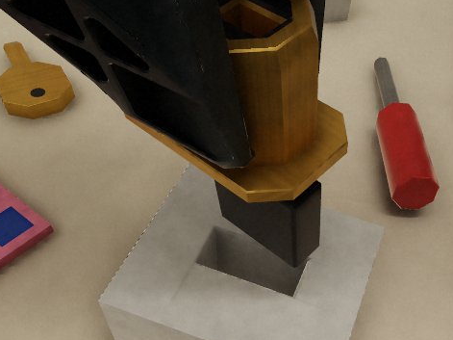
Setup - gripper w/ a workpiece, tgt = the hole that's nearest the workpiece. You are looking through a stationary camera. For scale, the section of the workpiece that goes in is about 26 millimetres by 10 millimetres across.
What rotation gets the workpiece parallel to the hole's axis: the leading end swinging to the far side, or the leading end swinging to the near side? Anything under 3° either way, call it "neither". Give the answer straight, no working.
neither
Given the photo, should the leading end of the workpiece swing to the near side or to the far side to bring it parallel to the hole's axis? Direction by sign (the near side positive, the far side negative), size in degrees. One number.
1
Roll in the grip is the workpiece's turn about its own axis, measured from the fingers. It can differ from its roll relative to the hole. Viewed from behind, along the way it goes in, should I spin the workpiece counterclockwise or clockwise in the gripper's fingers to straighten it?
counterclockwise
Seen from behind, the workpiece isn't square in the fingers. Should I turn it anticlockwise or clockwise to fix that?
anticlockwise
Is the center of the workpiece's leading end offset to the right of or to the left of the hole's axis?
Right
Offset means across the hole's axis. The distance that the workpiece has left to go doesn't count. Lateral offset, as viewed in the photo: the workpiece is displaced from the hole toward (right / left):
Right
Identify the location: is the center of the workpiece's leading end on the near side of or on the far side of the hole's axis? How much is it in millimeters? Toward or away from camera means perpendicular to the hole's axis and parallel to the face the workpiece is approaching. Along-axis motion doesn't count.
3.6 mm to the near side
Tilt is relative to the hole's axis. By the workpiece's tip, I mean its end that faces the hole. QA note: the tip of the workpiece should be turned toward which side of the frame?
Left
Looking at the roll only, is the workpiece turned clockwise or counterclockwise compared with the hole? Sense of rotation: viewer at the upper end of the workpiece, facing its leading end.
Clockwise
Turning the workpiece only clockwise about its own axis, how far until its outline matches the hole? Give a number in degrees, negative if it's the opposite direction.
-22
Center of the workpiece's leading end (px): [269, 230]
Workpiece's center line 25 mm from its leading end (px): [262, 158]
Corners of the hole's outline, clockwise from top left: [214, 226], [309, 259], [294, 297], [194, 262]
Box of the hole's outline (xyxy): [194, 226, 309, 297]
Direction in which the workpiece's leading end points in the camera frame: [0.02, 0.54, 0.84]
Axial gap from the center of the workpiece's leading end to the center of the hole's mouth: 18.9 mm
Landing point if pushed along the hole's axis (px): [265, 272]
